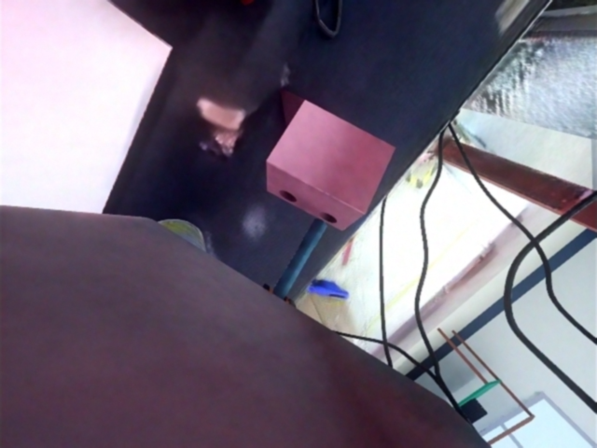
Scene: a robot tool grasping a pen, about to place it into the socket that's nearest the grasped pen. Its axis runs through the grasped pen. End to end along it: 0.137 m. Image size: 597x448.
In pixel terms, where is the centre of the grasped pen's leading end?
(321, 221)

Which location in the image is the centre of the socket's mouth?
(327, 217)

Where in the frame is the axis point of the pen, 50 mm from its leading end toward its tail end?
(287, 278)

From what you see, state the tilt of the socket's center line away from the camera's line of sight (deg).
70 degrees

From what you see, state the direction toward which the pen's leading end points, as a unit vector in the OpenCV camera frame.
[0.50, -0.79, 0.35]

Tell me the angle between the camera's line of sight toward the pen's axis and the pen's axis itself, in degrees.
66 degrees

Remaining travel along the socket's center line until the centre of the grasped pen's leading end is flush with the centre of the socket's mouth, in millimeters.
5 mm

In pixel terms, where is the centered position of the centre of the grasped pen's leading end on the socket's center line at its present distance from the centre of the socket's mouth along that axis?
(324, 223)

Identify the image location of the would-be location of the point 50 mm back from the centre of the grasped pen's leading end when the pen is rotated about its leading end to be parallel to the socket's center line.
(290, 281)

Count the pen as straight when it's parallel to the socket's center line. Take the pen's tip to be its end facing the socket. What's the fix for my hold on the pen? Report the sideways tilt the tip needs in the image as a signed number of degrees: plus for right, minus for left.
-3°

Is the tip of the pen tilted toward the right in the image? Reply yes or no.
yes

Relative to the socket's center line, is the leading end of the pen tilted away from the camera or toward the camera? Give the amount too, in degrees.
away, 5 degrees

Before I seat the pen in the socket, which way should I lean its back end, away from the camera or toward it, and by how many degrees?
Away from the camera, by 5 degrees.
